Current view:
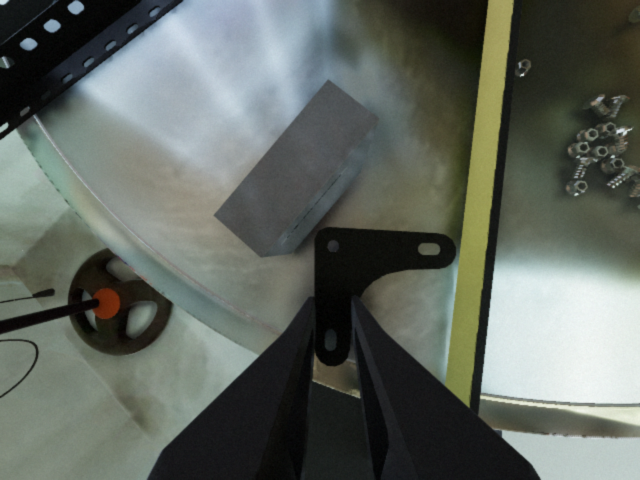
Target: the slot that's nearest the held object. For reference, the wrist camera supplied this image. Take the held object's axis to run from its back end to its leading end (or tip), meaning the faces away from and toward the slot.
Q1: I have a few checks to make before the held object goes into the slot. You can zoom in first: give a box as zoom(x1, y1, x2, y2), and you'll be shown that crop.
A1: zoom(220, 100, 490, 370)
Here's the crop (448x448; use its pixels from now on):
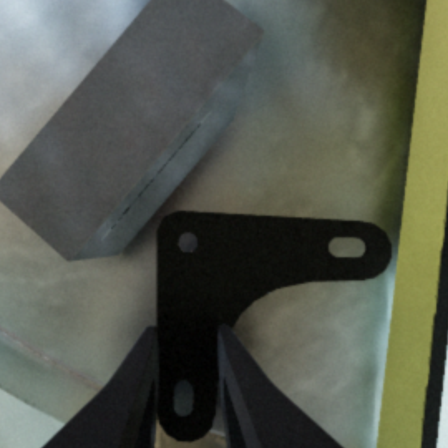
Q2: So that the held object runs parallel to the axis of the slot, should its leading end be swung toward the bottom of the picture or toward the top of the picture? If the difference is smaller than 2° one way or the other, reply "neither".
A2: Down
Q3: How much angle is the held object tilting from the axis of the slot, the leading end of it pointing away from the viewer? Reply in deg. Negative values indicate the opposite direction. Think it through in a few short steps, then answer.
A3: Leading end at (164, 217)
50 mm back along its center line: (270, 330)
If it were straight, that would be at (284, 319)
The difference has a component of 1.4 px away from the viewer
At about 1.1 px/mm, that's 1.4 / 1.1 = 1.3 mm
Its back end leans asin(1.3 / 50) = 1° that way, so its leading end points toward the viewer
Final answer: -1
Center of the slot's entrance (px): (155, 176)
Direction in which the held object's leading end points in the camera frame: [-0.68, -0.73, 0.05]
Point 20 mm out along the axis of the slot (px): (202, 215)
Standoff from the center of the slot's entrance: 10.9 mm
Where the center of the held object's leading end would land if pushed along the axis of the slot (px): (138, 195)
